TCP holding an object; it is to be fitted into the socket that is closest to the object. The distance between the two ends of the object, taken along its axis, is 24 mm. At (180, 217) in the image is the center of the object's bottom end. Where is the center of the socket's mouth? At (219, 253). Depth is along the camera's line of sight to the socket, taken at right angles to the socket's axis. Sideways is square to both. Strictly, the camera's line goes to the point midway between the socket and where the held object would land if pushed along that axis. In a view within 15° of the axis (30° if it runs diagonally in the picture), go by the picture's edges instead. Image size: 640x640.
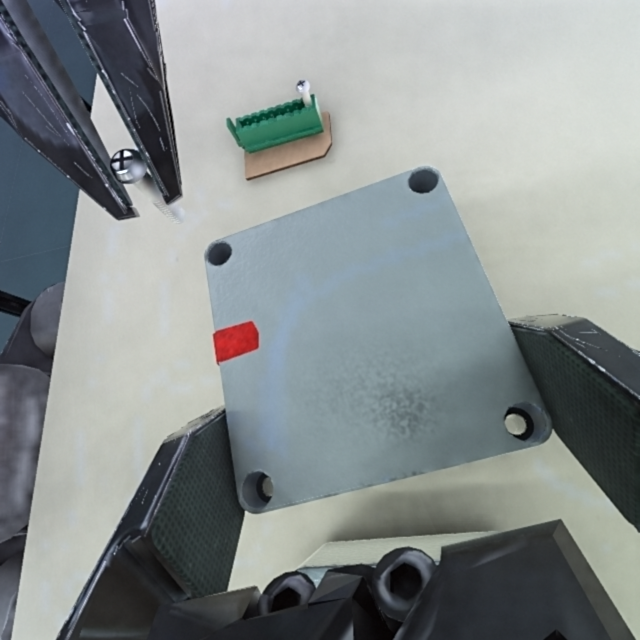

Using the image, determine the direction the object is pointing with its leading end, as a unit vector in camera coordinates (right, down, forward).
[0.12, 0.22, 0.97]
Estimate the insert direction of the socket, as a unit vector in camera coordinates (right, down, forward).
[0.25, 0.29, 0.92]
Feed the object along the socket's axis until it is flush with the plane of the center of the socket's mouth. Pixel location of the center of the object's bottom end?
(220, 254)
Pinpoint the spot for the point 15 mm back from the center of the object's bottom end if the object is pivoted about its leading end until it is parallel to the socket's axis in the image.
(139, 181)
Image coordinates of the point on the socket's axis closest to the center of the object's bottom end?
(179, 216)
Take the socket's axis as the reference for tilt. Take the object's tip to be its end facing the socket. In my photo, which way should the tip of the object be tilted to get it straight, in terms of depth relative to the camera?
Toward the camera
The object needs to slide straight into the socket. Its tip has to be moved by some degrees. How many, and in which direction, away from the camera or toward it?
9 degrees, toward the camera.
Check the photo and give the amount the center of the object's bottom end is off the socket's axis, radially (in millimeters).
1 mm
